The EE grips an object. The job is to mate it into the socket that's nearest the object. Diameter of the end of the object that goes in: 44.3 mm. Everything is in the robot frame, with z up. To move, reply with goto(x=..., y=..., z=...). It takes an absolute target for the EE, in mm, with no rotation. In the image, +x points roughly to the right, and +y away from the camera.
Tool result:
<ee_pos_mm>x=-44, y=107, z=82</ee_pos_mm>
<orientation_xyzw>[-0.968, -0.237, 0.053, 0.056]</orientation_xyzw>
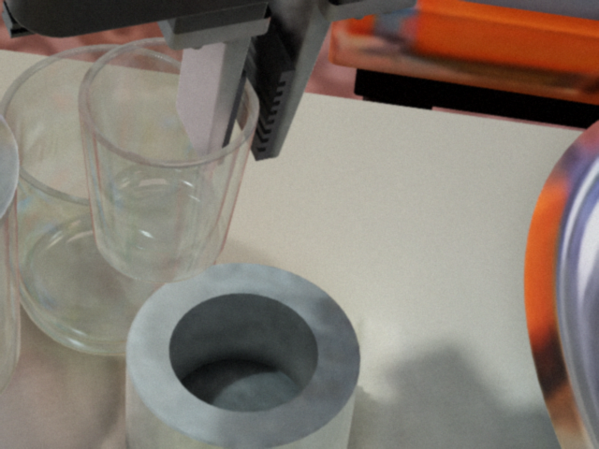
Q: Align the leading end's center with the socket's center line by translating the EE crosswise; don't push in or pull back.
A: goto(x=-17, y=98, z=82)

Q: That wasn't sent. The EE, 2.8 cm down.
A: goto(x=-44, y=107, z=54)
